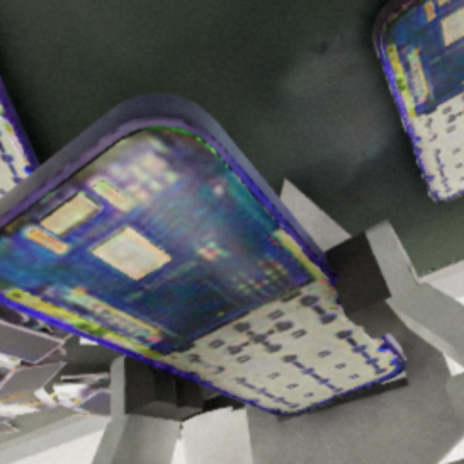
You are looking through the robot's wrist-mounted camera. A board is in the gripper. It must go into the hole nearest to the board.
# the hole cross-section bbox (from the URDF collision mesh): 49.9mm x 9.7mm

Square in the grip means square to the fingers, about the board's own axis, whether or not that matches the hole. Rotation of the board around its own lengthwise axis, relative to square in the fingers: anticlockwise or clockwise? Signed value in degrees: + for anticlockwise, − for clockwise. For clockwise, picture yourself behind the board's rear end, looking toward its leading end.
+1
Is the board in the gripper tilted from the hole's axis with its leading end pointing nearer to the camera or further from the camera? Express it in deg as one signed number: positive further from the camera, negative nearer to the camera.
-4
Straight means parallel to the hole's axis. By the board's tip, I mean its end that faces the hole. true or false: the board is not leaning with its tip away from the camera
true
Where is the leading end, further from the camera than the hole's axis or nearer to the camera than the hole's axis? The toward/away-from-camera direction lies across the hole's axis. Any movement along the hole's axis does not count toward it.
Nearer
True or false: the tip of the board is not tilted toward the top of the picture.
True
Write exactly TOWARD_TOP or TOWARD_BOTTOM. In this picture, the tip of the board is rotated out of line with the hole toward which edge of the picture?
TOWARD_BOTTOM
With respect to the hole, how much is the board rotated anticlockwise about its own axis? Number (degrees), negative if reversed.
+5
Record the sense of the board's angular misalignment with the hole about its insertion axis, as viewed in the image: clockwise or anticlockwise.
anticlockwise
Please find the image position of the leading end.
(344, 386)
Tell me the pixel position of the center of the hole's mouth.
(336, 391)
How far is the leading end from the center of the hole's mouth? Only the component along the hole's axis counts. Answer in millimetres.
2 mm
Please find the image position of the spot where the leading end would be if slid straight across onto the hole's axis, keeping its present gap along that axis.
(334, 390)
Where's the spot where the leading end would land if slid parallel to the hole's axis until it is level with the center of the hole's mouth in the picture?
(346, 387)
